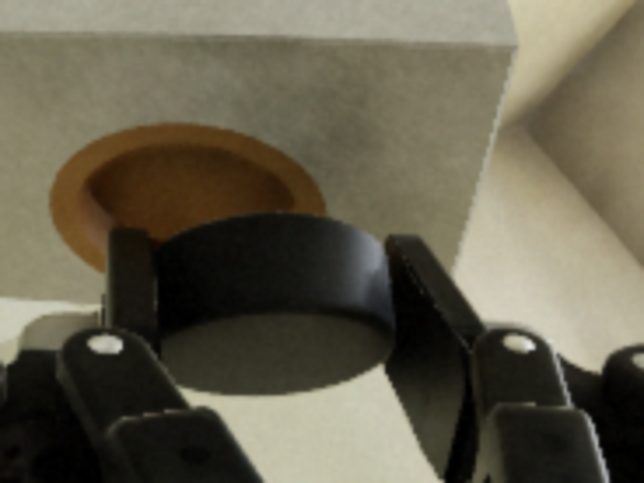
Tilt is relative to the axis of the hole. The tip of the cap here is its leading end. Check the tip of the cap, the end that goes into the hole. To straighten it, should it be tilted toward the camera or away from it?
Away from it

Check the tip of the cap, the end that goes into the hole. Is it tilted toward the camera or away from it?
Toward the camera

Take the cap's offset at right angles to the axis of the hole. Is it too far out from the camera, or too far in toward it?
Too far in toward the camera, 11 mm.

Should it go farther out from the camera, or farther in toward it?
Farther out from the camera, 11 mm.

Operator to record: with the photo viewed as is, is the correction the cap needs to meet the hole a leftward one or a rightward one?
Leftward

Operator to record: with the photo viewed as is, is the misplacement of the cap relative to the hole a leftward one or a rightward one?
Rightward

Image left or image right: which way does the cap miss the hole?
Image right

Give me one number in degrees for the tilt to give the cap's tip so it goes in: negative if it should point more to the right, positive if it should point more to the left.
-5.5°

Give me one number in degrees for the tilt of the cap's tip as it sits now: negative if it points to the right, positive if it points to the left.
+5.5°
